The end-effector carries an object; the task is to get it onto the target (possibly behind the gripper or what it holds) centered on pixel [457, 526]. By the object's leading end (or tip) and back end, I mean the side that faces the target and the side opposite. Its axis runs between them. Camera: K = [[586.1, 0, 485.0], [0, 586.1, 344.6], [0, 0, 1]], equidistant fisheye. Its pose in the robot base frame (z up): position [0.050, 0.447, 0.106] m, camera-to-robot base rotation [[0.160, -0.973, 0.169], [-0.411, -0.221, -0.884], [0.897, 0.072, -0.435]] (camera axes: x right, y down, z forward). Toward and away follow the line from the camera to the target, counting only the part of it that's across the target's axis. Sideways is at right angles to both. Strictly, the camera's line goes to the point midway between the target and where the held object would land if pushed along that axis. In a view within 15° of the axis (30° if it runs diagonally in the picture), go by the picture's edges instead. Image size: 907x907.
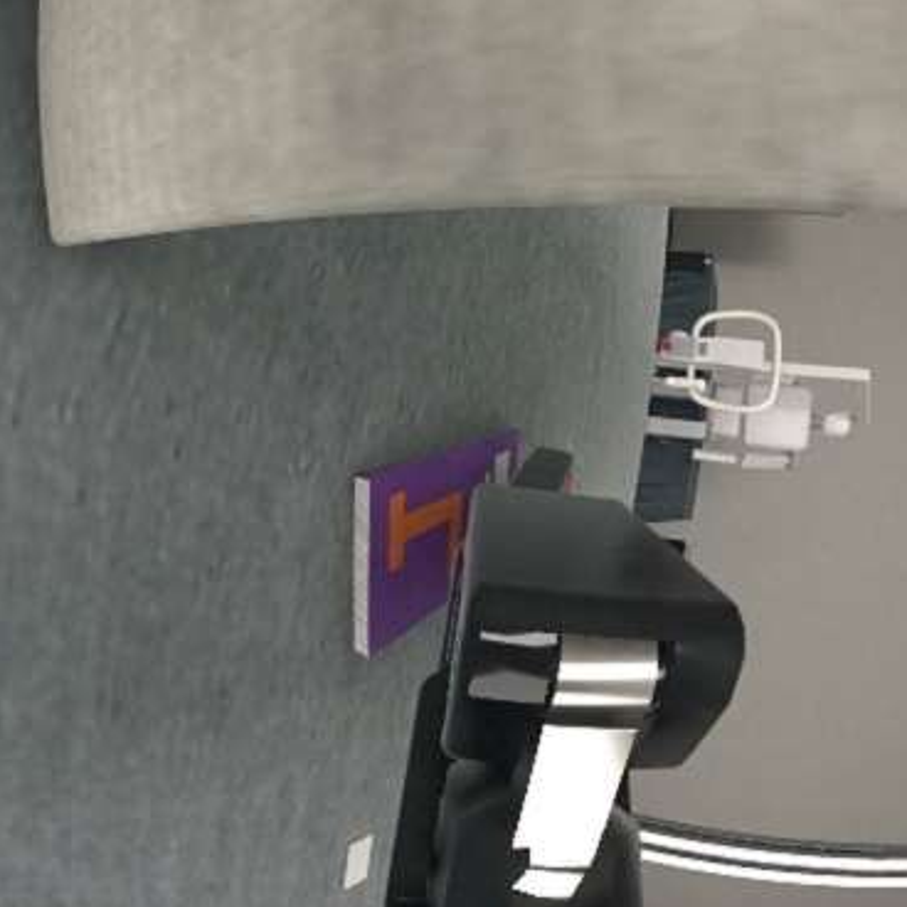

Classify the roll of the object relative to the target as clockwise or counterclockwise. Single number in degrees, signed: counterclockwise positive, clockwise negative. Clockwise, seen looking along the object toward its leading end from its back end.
+3
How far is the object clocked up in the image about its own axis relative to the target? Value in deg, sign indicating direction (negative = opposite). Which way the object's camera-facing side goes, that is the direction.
-3
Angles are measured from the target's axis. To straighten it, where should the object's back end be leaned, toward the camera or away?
It should be leaned toward the camera.
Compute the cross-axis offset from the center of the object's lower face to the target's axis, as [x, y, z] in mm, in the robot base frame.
[7.1, -7.3, 0.0]
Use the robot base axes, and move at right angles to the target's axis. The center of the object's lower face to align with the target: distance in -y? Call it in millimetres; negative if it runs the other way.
+7.3
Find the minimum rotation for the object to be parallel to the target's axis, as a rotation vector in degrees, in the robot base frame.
[-12, 4, 0]
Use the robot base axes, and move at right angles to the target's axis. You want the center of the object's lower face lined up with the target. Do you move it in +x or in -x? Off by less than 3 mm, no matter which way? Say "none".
+x
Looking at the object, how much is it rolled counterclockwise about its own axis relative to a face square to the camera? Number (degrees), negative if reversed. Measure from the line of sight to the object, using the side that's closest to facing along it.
+27
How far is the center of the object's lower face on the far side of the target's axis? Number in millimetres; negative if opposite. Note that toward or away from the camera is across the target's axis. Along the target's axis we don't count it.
-5.9
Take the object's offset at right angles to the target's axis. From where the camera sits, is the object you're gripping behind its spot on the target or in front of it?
In front
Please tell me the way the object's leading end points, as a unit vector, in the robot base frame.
[0.06, 0.22, -0.97]
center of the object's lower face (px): (491, 557)
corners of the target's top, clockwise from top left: (371, 476), (520, 428), (510, 555), (369, 659)
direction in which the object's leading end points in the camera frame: [-0.95, -0.18, 0.24]
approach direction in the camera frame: [-0.90, -0.07, 0.44]
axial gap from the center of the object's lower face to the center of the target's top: 18.6 mm
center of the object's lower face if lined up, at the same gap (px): (502, 536)
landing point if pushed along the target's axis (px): (445, 546)
